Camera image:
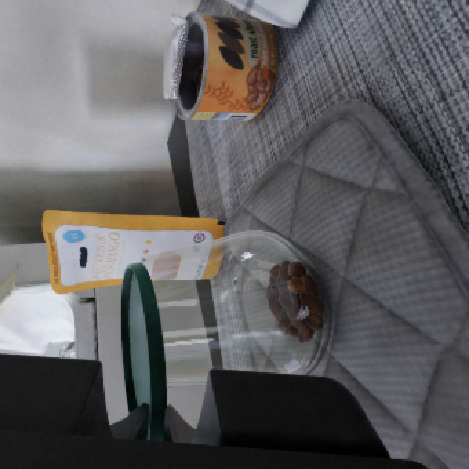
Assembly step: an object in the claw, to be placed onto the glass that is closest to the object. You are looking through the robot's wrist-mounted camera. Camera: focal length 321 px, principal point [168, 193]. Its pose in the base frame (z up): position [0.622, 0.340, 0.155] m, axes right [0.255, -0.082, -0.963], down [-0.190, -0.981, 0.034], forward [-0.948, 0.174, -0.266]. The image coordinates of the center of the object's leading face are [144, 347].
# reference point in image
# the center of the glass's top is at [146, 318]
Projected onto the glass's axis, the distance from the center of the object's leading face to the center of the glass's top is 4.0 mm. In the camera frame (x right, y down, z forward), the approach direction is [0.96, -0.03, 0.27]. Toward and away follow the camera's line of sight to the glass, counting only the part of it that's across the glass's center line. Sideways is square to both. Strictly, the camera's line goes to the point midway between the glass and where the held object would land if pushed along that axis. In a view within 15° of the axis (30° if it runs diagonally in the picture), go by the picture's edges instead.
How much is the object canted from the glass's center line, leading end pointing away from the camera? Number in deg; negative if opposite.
+1

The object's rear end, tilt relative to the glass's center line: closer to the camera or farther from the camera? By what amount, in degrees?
Closer, 1°

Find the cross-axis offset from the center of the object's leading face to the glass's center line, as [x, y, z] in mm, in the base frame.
[-9.2, 12.9, 0.0]

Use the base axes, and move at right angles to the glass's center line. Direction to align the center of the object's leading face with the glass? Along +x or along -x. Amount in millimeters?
Unclear from this view: probably between 19.0 mm -x and 6.0 mm -x. A closer look or another angle would help.
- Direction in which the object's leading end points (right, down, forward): [0.96, -0.01, 0.27]
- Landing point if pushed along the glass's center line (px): [151, 346]

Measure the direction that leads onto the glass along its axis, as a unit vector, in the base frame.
[0.00, 0.00, -1.00]

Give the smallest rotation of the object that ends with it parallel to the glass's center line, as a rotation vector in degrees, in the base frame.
[1, -1, 0]
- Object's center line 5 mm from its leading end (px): [135, 349]
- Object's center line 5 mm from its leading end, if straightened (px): [135, 349]
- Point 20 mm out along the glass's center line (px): [111, 323]

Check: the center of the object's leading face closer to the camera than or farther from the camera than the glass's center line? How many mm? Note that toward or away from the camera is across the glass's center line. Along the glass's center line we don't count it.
Hard to tell from this view: probably between 16.0 mm closer and 3.0 mm farther. I'd look again from closer, or from another side.
